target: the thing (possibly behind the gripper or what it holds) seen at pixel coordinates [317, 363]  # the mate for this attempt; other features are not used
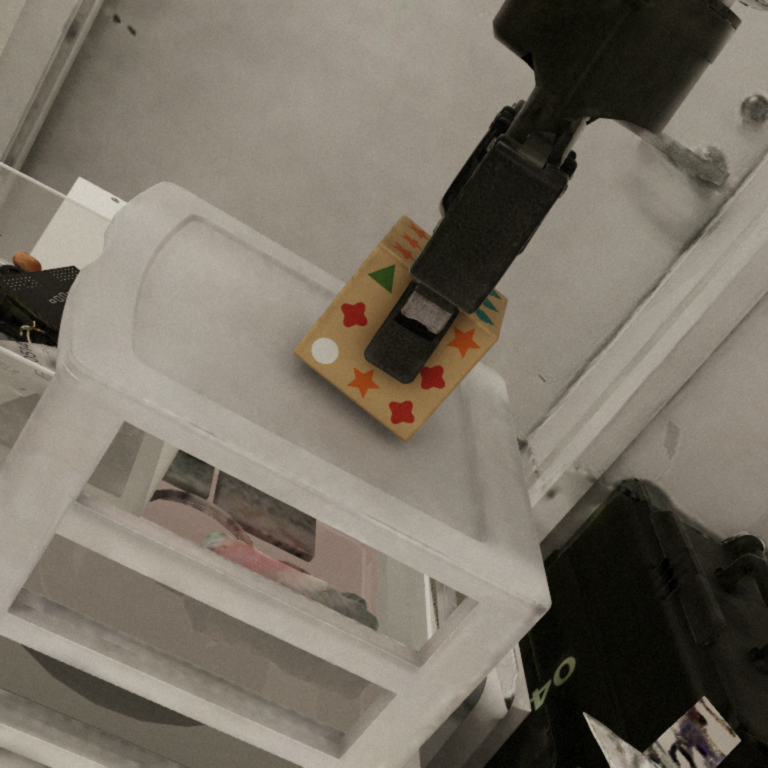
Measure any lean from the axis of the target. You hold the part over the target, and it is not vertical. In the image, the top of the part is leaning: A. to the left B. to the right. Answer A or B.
B

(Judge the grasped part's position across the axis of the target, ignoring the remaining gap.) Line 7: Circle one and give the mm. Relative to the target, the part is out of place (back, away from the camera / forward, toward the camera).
Back, away from the camera, 7 mm

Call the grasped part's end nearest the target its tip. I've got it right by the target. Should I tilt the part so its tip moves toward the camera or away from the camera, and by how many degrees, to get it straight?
Tip away from the camera, 2.6°

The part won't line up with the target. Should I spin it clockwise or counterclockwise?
Spin it 13.8° counterclockwise.

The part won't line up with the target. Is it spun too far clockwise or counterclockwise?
It's spun 13.8° too far clockwise.

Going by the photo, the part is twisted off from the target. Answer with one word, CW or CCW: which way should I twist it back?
CCW

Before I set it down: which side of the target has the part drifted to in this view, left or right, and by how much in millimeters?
Right, 18 millimeters

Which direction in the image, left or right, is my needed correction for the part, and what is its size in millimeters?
Left, 18 mm

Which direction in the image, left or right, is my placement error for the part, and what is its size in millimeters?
Right, 18 mm
